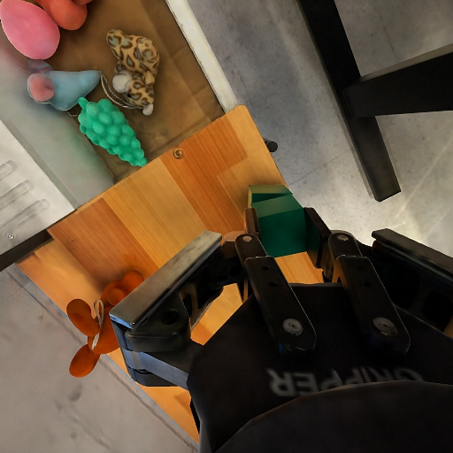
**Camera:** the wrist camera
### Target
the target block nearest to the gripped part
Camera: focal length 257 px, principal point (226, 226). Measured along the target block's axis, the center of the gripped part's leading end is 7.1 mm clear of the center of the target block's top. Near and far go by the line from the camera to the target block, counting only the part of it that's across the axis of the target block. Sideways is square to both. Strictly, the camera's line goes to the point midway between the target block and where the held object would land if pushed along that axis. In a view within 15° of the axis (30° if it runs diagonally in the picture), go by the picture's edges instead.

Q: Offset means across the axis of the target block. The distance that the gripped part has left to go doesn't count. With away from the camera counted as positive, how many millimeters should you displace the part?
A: -2 mm

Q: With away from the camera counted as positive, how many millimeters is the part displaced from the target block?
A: 2 mm

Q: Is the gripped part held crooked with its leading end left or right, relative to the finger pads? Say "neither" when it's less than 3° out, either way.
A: neither

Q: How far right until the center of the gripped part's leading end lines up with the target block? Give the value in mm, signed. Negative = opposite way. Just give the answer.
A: 0

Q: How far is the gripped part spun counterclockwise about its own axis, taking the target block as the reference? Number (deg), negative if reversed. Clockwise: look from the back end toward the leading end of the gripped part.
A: 13

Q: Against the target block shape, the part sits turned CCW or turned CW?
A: CCW

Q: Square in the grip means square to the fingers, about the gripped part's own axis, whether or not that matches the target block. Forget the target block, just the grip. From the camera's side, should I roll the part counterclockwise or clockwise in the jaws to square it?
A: clockwise

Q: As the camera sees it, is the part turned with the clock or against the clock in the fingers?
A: against

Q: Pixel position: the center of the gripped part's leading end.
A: (274, 218)

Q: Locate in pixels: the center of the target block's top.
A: (271, 213)

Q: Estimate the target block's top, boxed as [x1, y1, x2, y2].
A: [250, 193, 293, 232]

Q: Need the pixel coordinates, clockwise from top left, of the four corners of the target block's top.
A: (251, 193), (293, 193), (289, 231), (250, 232)

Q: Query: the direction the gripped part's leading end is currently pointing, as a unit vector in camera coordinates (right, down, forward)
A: [0.00, -0.39, 0.92]

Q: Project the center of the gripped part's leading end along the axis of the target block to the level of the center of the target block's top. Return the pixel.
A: (272, 214)
